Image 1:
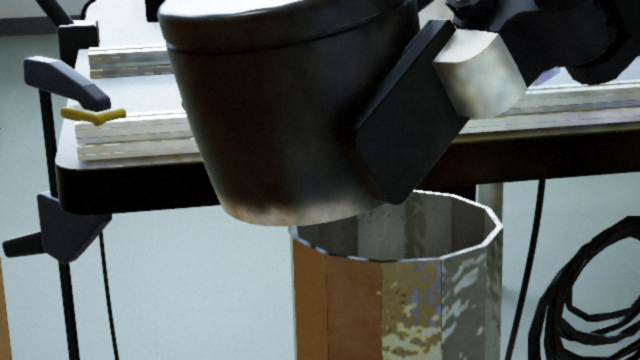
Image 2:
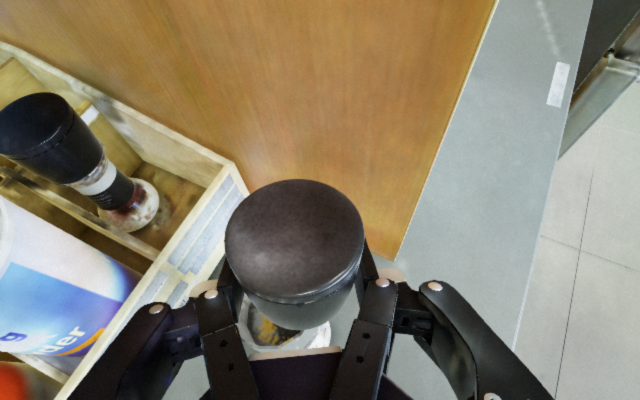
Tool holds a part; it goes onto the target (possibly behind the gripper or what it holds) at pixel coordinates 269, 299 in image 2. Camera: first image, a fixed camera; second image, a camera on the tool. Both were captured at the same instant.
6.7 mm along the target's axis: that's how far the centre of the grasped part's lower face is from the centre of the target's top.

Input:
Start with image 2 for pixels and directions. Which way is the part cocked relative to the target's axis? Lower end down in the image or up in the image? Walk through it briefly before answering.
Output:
Lower end at (301, 281)
50 mm back along its center line: (293, 228)
If it were straight, that would be at (287, 248)
The difference has a component of 20.5 px up in the image
At about 2.28 px/mm, that's 20.5 / 2.28 = 9.0 mm
Its upper end leans asin(9.0 / 50) = 10° that way, so its lower end points down in the image
=> down

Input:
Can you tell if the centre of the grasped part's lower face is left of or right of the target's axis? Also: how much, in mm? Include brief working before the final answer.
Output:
Lower end at (301, 281), target at (269, 299)
Gap along the axis ≈ 6.7 mm
Pushed straight on, it lands at (302, 285)
Its miss has a component of 32.4 px right
Scale that way ≈ 1.83 px/mm
Offset = 32.4 / 1.83 = 17.7 mm
=> 17.7 mm right

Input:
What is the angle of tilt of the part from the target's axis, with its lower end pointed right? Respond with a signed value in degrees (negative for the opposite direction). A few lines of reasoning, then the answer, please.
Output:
Lower end at (301, 281)
50 mm back along its center line: (293, 228)
If it were straight, that would be at (287, 248)
The difference has a component of 5.4 px right
At about 2.43 px/mm, that's 5.4 / 2.43 = 2.2 mm
Its upper end leans asin(2.2 / 50) = 3° that way, so its lower end points left
=> -3

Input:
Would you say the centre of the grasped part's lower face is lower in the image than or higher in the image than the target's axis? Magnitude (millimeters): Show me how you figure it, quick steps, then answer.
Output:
Lower end at (301, 281), target at (269, 299)
Gap along the axis ≈ 6.7 mm
Pushed straight on, it lands at (302, 285)
Its miss has a component of 14.4 px up in the image
Scale that way ≈ 1.86 px/mm
Offset = 14.4 / 1.86 = 7.7 mm
=> 7.7 mm higher
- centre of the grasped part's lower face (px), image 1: (324, 182)
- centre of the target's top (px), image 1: (394, 221)
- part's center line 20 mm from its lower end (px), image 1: (308, 105)
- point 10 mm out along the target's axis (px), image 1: (394, 181)
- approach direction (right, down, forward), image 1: [0.02, 0.95, 0.31]
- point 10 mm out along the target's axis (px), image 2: (265, 295)
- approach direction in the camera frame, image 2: [0.06, 0.47, 0.88]
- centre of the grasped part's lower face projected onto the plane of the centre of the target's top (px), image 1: (324, 208)

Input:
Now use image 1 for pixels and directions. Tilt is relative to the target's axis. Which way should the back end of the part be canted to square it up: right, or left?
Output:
It should be canted right.

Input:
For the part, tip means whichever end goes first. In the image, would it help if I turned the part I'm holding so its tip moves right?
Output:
No
